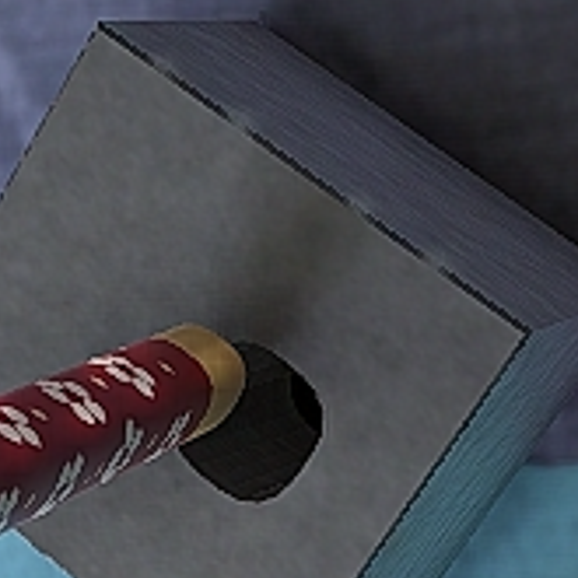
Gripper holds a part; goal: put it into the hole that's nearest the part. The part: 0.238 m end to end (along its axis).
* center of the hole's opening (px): (246, 422)
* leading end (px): (199, 375)
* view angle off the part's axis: 20.6°
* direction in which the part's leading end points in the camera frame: [0.44, -0.24, 0.86]
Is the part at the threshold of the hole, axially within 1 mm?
no
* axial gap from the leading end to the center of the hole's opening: 0.0032 m
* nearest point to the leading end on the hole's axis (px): (230, 427)
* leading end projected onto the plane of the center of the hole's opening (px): (215, 370)
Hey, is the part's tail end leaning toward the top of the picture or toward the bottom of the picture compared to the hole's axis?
down
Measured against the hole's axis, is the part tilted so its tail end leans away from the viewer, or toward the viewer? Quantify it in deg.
4.1° toward
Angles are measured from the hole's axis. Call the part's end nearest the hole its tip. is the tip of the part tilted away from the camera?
yes
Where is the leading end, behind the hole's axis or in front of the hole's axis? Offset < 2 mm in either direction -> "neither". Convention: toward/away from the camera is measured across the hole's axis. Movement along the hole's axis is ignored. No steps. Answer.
neither
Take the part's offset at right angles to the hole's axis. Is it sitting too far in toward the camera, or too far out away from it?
Too far out away from it
